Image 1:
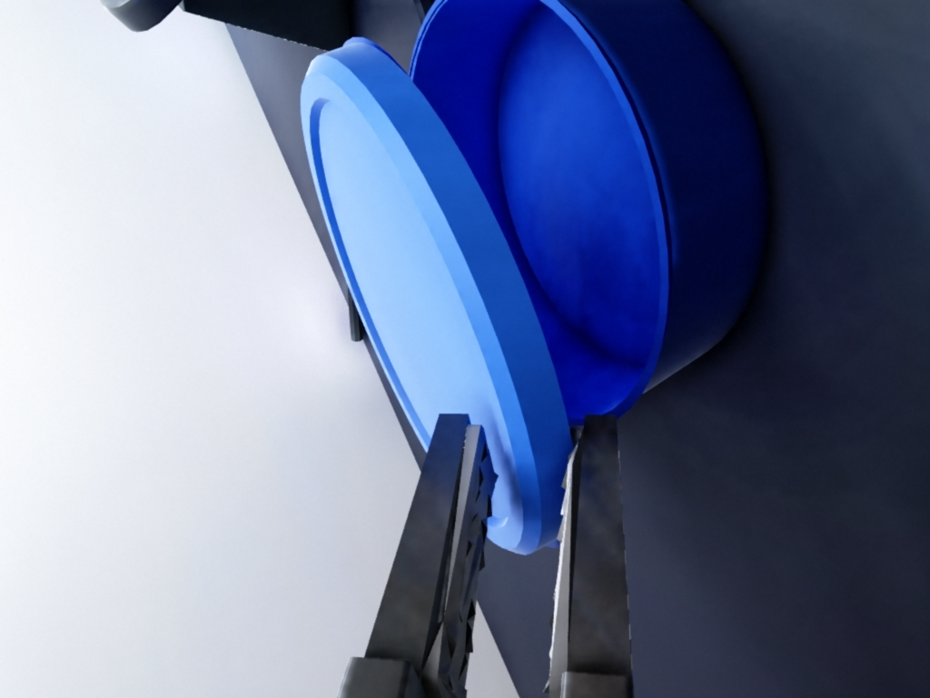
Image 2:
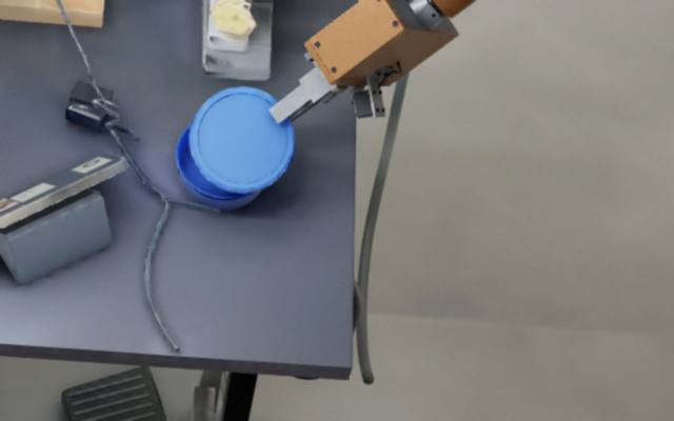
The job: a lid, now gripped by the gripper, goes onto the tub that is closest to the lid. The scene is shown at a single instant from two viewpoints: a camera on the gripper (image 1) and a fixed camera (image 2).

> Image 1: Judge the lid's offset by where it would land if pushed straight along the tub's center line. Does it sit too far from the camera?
No.
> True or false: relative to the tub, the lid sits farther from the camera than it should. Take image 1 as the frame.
False
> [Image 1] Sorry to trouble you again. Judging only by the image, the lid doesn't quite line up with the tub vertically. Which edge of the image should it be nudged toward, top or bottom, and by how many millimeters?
Top, 12.7 mm
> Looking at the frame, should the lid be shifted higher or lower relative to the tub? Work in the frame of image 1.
Higher
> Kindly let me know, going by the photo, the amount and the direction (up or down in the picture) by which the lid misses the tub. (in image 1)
Down, 12.7 mm
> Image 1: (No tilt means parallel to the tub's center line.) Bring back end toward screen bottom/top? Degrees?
Toward screen top, 4°
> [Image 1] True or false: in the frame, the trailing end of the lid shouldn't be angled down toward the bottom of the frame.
True
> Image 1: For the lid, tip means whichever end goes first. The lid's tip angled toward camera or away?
toward
